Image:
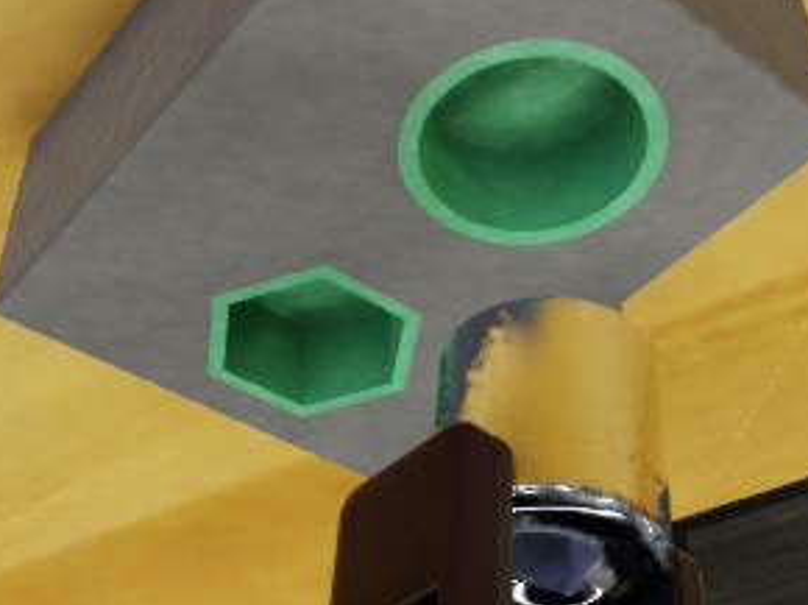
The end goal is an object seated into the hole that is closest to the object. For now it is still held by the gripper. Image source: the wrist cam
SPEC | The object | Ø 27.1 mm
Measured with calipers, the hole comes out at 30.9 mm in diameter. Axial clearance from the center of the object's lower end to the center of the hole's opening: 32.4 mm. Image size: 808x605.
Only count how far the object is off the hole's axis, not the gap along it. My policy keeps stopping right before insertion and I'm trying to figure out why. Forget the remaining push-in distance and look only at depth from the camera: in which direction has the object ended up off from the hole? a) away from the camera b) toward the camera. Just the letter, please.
a
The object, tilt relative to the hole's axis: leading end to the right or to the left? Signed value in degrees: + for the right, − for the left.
+6
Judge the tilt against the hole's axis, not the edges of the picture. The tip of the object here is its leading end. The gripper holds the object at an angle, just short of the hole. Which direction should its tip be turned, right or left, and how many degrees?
Left, 6 degrees
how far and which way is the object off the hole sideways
1.0 mm left
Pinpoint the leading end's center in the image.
[550, 369]
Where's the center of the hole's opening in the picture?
[532, 149]
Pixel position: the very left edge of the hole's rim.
[418, 163]
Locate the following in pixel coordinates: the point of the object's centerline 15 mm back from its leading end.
[548, 469]
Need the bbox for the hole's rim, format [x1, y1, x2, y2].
[418, 57, 648, 231]
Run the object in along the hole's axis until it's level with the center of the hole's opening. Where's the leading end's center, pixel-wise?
[530, 189]
